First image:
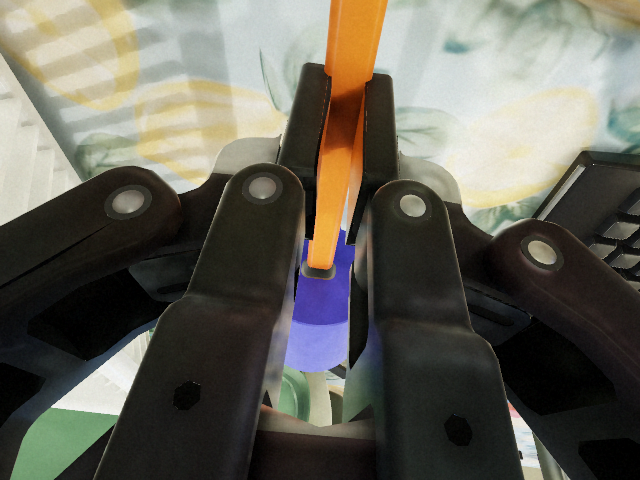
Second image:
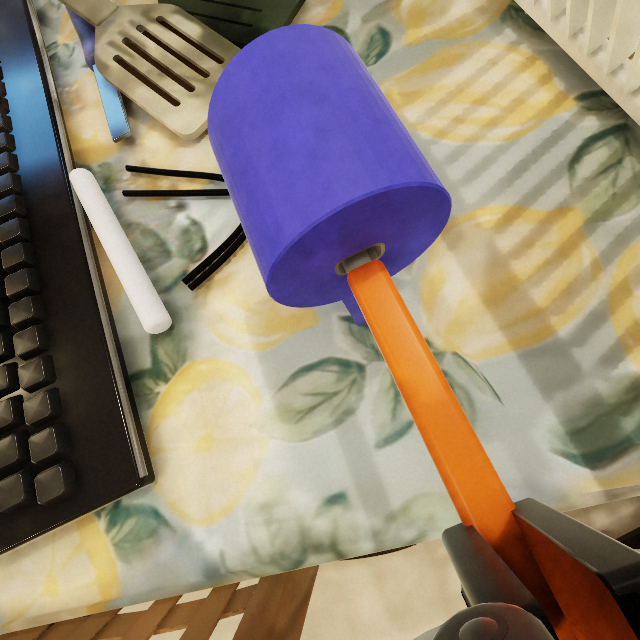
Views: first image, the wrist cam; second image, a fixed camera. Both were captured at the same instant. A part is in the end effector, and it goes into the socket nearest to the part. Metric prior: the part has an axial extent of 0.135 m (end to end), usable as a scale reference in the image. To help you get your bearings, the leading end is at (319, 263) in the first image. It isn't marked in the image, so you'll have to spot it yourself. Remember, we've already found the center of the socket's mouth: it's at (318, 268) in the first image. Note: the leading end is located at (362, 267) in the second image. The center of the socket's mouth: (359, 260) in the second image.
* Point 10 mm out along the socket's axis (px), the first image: (320, 255)
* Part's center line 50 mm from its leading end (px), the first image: (331, 183)
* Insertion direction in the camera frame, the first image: [-0.08, 0.64, 0.77]
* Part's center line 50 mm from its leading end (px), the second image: (452, 445)
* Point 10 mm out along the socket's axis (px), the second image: (375, 290)
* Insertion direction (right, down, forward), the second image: [-0.38, -0.88, 0.30]
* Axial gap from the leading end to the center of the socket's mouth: 1.8 mm
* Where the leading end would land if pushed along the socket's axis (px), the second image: (359, 262)
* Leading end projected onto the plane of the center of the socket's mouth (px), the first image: (319, 266)

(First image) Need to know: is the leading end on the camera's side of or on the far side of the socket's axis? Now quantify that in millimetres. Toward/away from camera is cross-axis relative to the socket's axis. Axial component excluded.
Far side, 1.5 mm

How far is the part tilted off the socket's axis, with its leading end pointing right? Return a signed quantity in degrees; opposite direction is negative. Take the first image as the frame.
-1

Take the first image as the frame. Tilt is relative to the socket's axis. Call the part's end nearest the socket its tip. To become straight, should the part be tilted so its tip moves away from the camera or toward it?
It should be tilted so its tip moves toward the camera.

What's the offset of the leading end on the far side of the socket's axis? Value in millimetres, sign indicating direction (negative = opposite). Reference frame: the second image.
1.5

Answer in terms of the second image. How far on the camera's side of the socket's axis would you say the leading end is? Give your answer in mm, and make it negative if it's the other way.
-1.5
